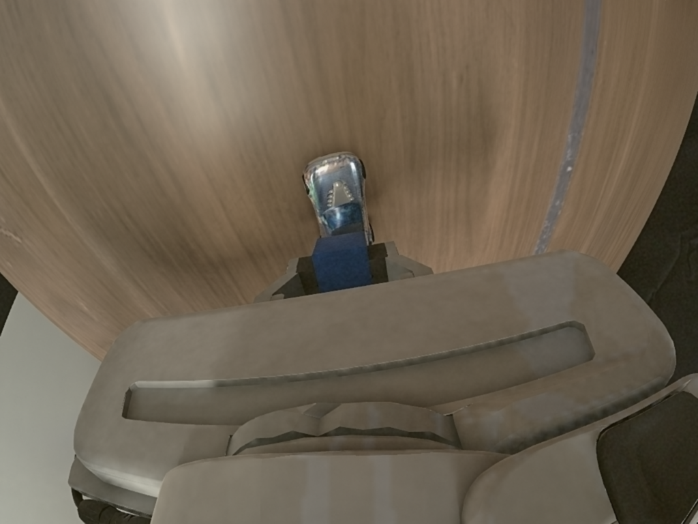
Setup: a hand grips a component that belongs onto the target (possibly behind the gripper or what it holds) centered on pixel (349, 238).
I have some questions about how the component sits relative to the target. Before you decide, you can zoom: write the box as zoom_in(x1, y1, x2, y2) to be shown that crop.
zoom_in(270, 180, 400, 310)
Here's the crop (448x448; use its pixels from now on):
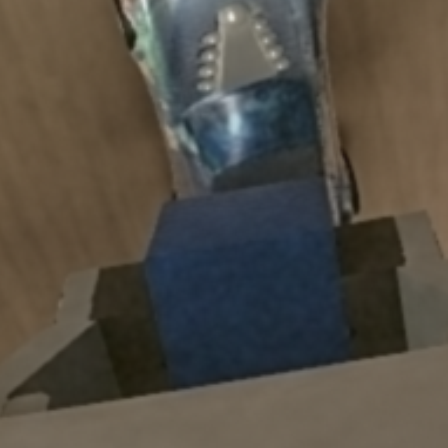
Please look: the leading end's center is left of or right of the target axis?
Left
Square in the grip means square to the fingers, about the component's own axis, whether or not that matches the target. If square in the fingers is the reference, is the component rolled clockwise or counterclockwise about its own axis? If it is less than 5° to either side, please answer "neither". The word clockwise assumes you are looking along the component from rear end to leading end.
neither
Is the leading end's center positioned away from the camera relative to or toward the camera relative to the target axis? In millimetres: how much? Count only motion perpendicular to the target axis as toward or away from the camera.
Toward, 5.6 mm
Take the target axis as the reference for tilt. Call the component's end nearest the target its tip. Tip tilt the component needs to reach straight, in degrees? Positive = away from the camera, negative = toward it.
-27.2°
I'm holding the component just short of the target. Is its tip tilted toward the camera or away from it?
Away from the camera.
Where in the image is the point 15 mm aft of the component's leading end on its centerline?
(254, 303)
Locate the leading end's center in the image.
(256, 264)
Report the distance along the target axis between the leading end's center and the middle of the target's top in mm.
17.9 mm
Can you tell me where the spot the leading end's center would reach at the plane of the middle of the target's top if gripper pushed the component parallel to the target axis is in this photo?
(229, 190)
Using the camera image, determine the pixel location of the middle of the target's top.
(274, 200)
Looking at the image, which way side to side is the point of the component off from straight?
Right
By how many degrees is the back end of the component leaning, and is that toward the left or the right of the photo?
7.4°, toward the left.
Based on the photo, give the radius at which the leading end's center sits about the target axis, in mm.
8.5 mm
